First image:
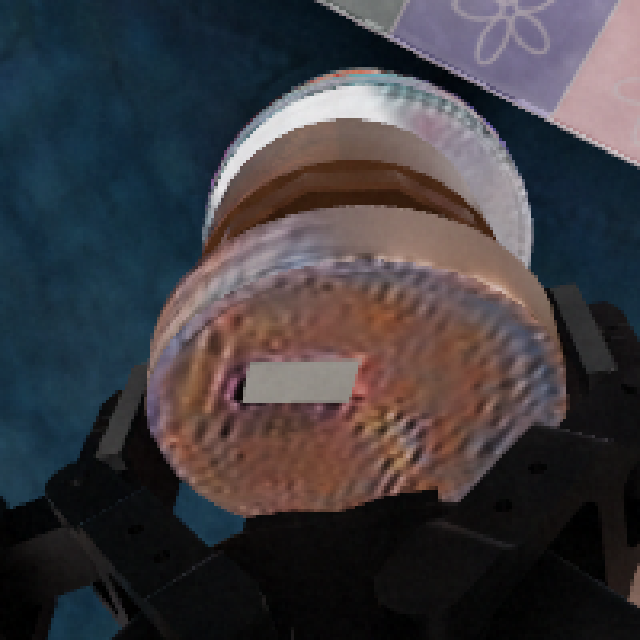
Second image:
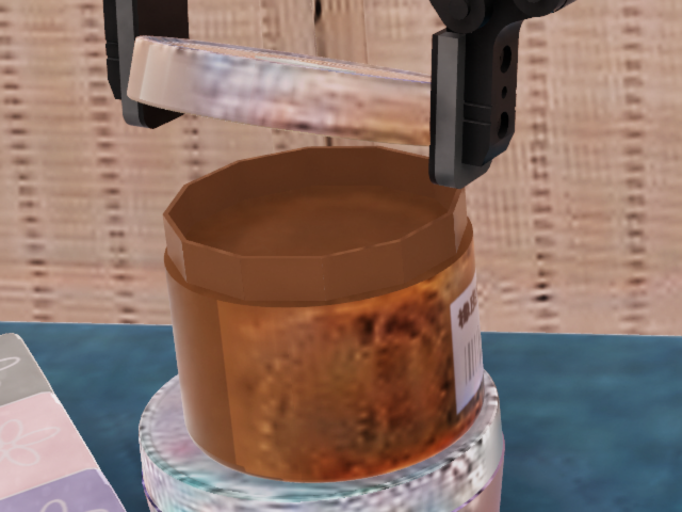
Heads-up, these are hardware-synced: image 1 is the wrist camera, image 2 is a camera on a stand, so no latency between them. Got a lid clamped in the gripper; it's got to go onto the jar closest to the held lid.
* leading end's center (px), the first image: (353,367)
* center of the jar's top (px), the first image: (353,341)
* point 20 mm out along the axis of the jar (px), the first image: (356,380)
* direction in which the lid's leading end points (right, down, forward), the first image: [-0.01, -0.74, 0.67]
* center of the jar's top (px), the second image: (314,198)
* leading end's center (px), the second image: (295,120)
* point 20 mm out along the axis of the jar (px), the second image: (306,124)
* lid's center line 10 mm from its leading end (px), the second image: (301,79)
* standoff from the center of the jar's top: 22.6 mm
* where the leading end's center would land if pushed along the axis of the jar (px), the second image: (304,204)
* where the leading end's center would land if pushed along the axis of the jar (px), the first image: (349,324)
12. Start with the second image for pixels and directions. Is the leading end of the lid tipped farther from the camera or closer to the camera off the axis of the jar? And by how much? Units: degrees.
closer, 15°
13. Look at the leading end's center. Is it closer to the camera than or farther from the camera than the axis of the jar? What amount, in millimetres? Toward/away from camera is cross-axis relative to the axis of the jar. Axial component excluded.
closer, 3.6 mm
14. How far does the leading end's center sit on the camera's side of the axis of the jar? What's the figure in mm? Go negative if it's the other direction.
+3.6
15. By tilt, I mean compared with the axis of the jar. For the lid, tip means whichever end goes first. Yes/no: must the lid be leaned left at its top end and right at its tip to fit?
yes
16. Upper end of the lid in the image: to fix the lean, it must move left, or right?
left
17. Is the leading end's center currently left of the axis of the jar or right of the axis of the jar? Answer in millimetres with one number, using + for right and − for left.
-2.5
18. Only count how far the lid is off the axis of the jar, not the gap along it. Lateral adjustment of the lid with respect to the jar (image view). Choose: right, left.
Right
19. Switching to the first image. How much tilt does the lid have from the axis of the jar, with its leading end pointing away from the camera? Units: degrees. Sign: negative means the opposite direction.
-21
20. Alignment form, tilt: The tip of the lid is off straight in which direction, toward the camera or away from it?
The tip is off straight by 21° toward the camera.
